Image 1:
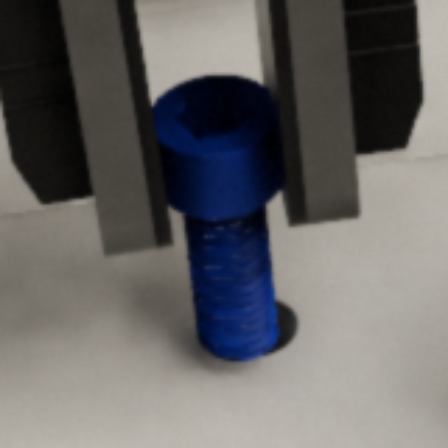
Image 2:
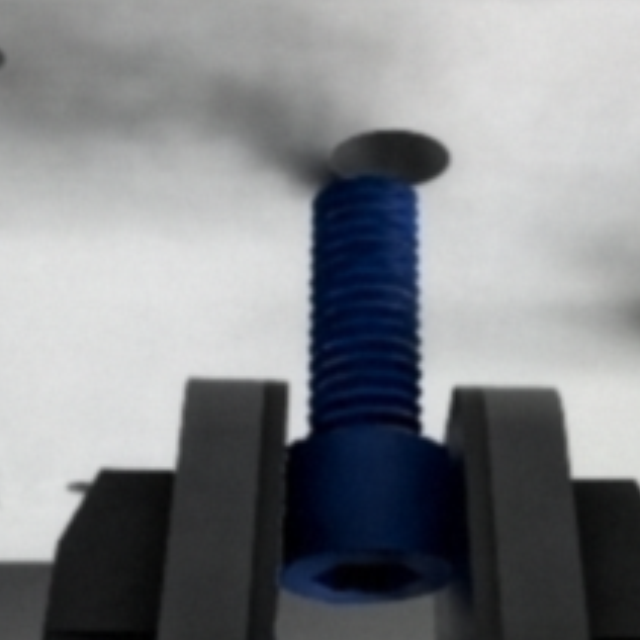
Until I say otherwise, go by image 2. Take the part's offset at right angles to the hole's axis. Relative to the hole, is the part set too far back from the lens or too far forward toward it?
Too far back from the lens, 2.9 mm.

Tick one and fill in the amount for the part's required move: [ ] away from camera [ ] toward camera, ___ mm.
Toward camera, 2.9 mm

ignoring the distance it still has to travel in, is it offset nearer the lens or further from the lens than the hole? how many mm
further from the lens, 2.9 mm

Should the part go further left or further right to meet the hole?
right

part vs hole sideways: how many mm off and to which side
1.9 mm, left
